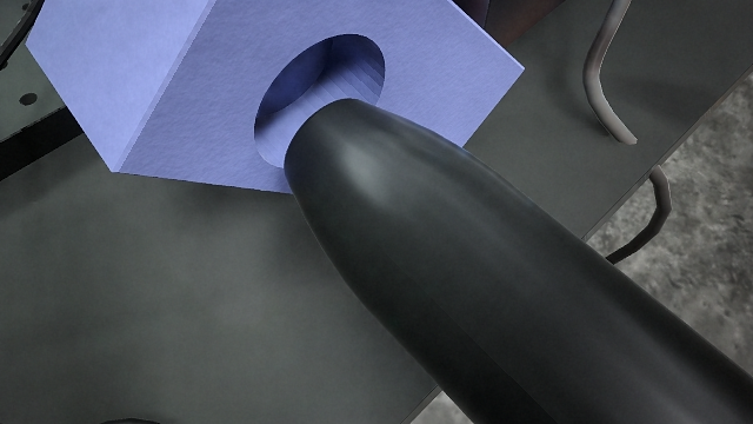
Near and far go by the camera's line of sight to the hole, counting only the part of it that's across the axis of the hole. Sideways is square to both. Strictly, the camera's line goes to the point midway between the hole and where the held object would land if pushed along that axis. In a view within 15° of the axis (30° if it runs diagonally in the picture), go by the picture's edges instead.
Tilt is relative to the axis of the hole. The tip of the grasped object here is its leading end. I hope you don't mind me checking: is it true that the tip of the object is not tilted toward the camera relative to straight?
No

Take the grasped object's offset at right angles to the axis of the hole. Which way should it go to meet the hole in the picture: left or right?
Right

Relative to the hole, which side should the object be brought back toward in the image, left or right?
Right

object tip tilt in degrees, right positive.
-3

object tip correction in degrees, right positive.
3

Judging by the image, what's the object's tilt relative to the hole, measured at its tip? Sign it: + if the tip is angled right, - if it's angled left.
-3°
